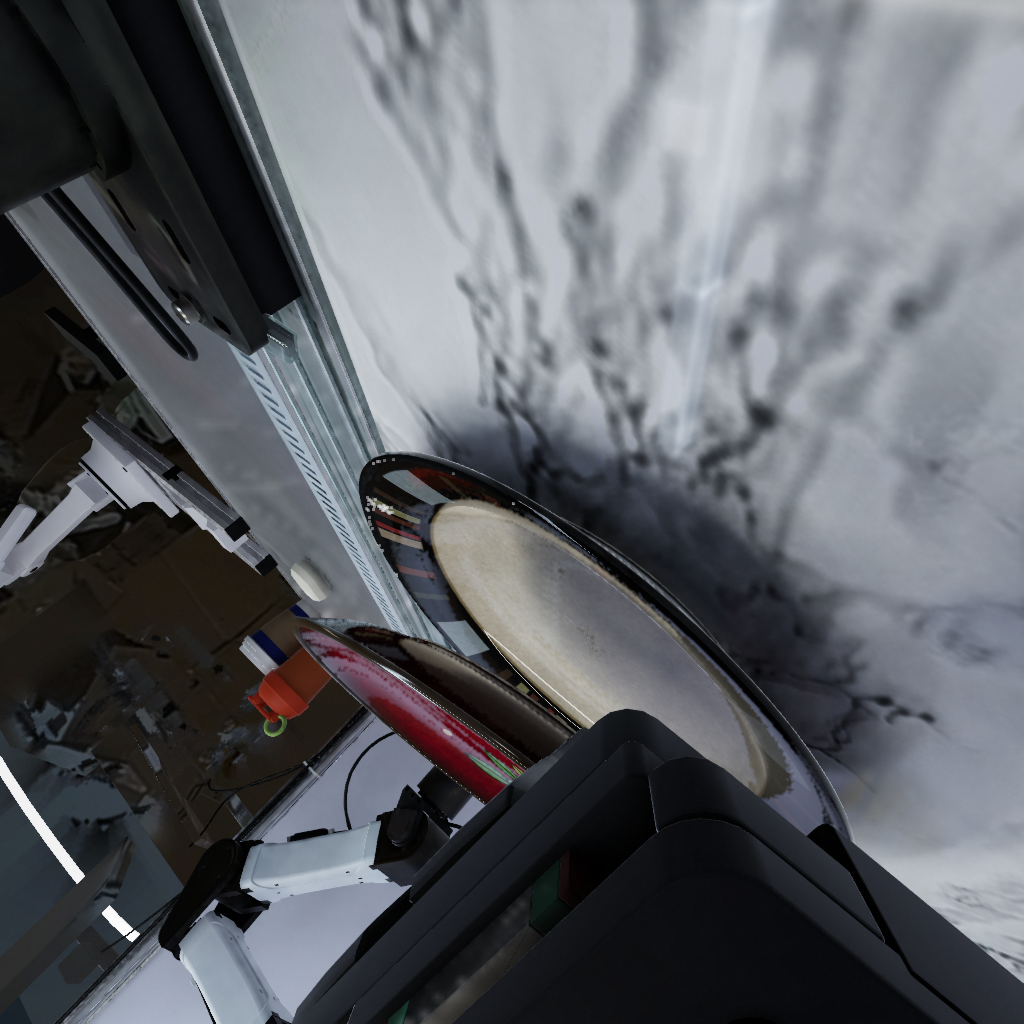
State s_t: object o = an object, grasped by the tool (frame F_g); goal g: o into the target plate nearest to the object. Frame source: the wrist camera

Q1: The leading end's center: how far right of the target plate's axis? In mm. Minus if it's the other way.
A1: 1.6

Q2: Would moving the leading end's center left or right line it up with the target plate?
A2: left

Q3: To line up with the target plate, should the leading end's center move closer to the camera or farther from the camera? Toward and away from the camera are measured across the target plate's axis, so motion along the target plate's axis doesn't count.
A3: farther

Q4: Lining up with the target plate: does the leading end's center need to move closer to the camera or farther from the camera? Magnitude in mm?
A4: 30.2 mm farther

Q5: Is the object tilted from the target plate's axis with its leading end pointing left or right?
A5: left

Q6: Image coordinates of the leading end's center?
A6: [521, 730]

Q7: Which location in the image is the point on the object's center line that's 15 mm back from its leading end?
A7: [495, 769]

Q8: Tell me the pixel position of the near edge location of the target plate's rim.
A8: [629, 591]

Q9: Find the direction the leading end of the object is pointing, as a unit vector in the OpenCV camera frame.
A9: [0.57, -0.71, 0.42]

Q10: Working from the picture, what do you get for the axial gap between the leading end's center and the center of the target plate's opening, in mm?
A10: 29.6

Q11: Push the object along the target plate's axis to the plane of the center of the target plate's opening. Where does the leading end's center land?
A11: [575, 665]

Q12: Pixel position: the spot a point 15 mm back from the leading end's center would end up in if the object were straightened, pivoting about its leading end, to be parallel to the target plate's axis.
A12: [491, 766]
